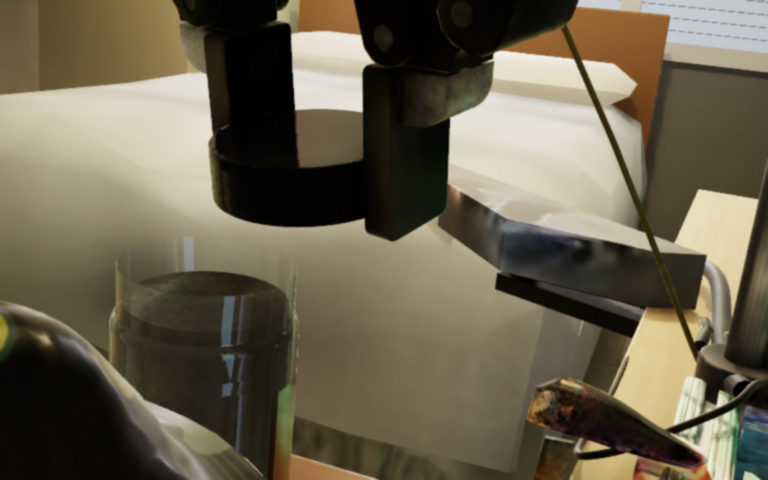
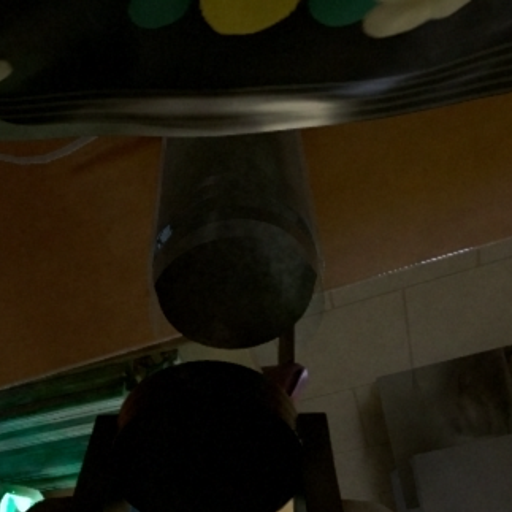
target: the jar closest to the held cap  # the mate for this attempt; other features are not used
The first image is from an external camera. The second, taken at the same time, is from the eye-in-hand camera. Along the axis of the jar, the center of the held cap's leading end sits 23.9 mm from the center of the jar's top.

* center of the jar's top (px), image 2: [234, 291]
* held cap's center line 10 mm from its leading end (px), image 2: [206, 464]
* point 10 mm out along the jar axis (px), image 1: [208, 256]
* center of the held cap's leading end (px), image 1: [310, 189]
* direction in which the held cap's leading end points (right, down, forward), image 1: [0.02, 0.91, 0.42]
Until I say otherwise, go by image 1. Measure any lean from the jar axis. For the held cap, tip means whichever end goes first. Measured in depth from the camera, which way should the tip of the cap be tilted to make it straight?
Toward the camera
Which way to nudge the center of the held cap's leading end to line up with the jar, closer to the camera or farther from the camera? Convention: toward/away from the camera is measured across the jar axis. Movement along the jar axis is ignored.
closer
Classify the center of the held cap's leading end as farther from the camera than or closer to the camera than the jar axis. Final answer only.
farther
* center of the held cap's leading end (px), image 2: [207, 435]
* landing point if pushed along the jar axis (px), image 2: [208, 365]
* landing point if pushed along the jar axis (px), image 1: [303, 285]
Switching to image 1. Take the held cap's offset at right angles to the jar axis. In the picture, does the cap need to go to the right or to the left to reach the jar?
It needs to go to the left.
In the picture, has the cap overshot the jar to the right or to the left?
It has overshot to the right.
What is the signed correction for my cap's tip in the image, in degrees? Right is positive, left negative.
-7°
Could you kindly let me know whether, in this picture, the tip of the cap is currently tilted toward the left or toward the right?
The tip is tilted toward the right.
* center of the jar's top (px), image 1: [207, 298]
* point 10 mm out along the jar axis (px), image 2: [235, 320]
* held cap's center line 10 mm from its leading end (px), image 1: [308, 148]
